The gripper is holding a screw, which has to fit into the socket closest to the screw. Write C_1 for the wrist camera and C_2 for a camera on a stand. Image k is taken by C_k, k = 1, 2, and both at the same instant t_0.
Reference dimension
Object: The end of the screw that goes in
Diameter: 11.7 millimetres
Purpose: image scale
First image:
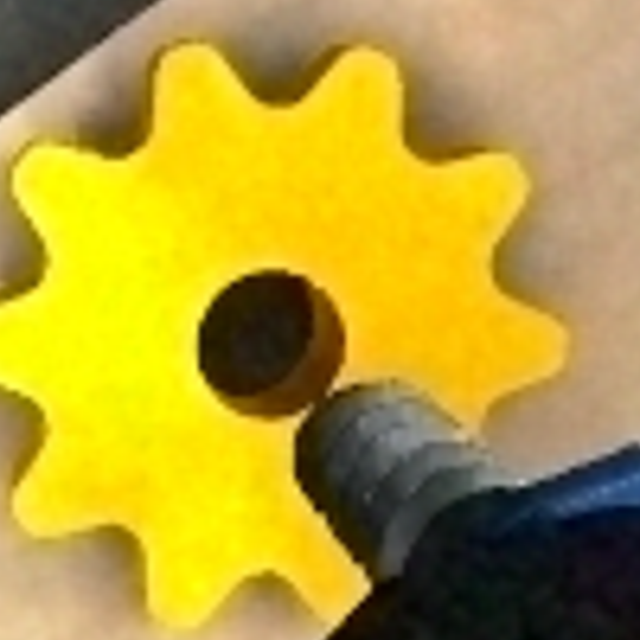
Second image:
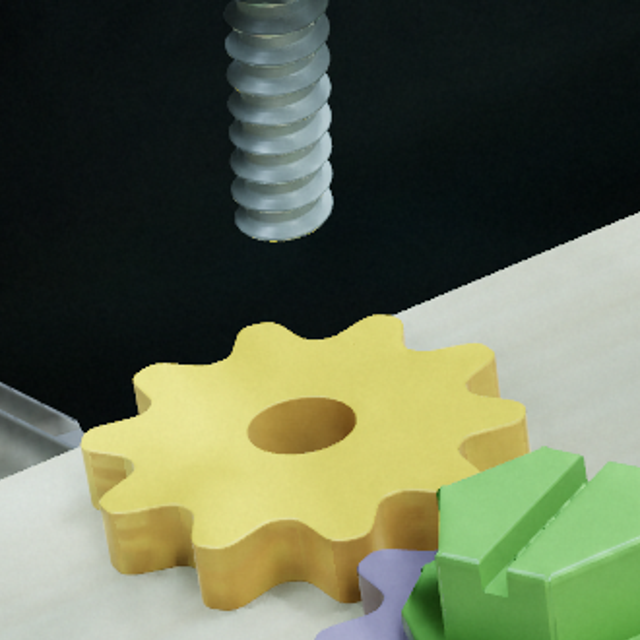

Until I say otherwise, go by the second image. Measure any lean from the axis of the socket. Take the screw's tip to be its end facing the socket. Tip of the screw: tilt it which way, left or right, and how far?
6° to the right
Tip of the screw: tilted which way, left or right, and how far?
6° to the left
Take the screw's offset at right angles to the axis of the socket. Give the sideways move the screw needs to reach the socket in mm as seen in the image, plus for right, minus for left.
-1.4 mm
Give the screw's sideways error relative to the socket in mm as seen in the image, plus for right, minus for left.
+1.4 mm
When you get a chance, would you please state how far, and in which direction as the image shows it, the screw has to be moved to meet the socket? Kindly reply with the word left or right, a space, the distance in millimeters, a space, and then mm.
left 1.4 mm
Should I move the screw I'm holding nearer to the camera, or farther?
I should move it farther.
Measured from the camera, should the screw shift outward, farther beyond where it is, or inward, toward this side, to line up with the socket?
Outward
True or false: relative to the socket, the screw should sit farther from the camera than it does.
True
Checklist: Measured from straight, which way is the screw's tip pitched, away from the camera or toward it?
The tip is pitched 10° away from the camera.
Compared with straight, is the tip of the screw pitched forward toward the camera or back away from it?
The tip is pitched back away from the camera.
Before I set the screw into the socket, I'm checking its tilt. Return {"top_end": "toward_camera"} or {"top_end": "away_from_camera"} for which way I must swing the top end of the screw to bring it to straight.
{"top_end": "away_from_camera"}
